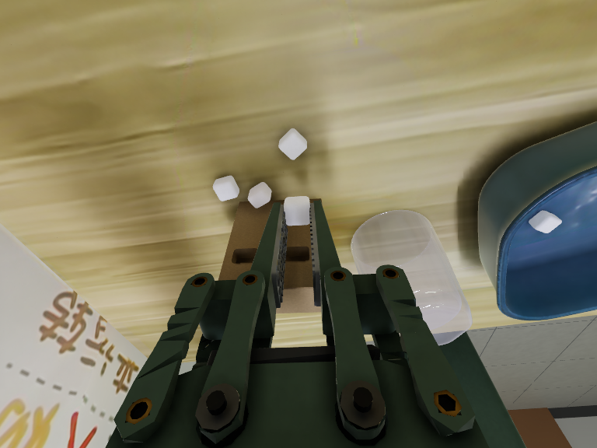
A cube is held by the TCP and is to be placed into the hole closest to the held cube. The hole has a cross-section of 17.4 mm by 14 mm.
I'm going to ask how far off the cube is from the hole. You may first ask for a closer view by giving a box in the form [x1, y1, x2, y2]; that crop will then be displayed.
[240, 170, 340, 270]
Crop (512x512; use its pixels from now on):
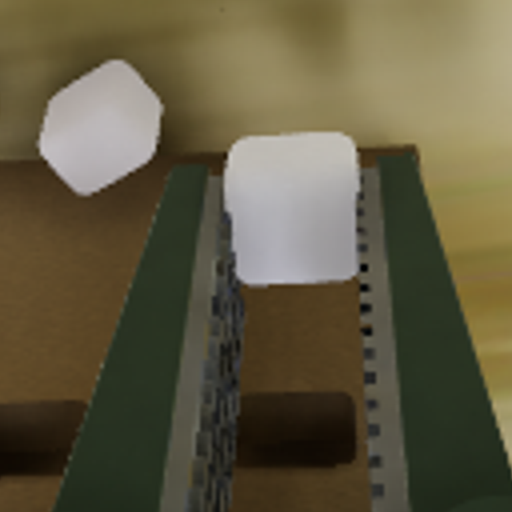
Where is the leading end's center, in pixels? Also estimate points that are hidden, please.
(298, 265)
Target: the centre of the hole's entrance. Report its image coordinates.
(291, 428)
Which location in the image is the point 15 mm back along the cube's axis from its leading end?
(290, 159)
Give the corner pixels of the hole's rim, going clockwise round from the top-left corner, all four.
(228, 394), (354, 389), (359, 465), (225, 470)
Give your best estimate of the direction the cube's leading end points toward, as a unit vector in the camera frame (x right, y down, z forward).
[0.07, 0.86, 0.50]
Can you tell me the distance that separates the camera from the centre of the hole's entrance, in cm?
18.8 cm
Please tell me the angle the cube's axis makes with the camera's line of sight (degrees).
60°
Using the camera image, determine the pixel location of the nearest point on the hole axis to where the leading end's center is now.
(284, 300)
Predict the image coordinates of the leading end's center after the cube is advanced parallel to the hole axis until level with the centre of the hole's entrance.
(305, 392)
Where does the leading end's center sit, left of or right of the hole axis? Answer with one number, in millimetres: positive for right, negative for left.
2.1
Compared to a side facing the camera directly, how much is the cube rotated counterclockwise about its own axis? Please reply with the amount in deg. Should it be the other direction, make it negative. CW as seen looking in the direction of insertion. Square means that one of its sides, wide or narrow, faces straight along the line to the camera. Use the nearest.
-3
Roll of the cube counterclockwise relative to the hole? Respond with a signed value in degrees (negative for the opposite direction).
-1
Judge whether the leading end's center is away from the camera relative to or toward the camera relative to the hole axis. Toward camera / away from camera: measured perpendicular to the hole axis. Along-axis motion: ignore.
Away
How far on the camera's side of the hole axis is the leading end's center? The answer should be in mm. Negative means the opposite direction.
-6.8
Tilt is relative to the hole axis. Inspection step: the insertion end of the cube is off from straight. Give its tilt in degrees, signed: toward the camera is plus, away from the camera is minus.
9°
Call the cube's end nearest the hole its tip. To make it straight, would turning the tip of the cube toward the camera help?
No
